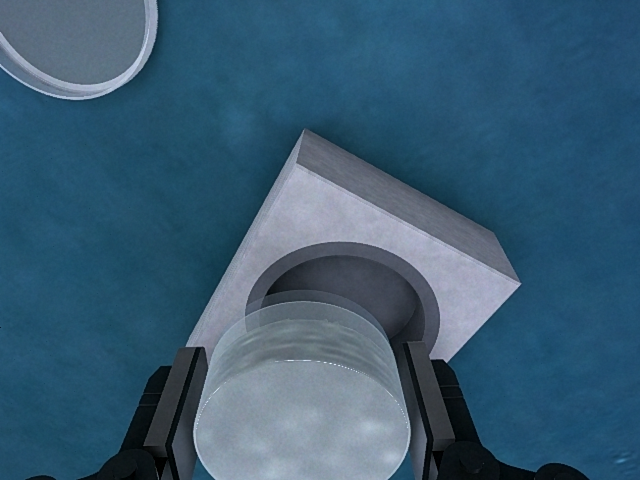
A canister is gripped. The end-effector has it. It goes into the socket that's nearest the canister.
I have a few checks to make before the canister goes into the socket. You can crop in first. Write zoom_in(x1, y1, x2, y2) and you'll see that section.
zoom_in(110, 100, 490, 480)
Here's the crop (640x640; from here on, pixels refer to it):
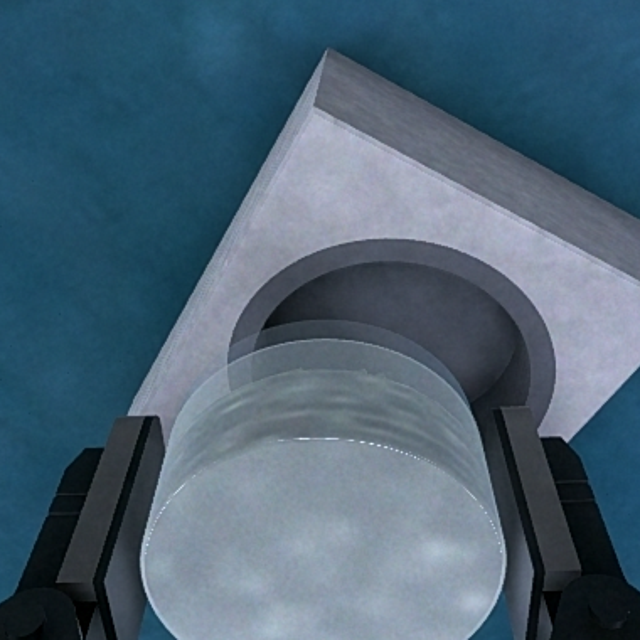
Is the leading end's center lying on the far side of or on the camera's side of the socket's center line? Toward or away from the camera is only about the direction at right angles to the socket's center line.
far side
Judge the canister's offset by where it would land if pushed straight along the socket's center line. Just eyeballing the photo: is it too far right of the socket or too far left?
It's too far left.
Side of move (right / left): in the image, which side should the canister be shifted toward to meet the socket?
Right
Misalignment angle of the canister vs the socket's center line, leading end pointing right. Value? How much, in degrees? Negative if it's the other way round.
-3.8
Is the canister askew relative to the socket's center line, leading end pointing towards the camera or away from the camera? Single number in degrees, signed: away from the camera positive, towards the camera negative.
2.4
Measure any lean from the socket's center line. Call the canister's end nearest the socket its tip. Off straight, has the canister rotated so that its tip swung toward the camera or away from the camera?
Away from the camera
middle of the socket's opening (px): (389, 380)
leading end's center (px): (326, 444)
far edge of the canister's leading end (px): (322, 549)
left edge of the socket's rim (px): (251, 371)
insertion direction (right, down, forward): [0.05, -0.49, 0.87]
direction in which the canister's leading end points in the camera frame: [-0.02, -0.46, 0.89]
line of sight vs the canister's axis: 41.4°
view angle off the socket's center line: 39.4°
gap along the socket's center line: 19 mm
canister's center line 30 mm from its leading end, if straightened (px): (311, 580)
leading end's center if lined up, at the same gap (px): (388, 444)
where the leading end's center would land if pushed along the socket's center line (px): (333, 379)
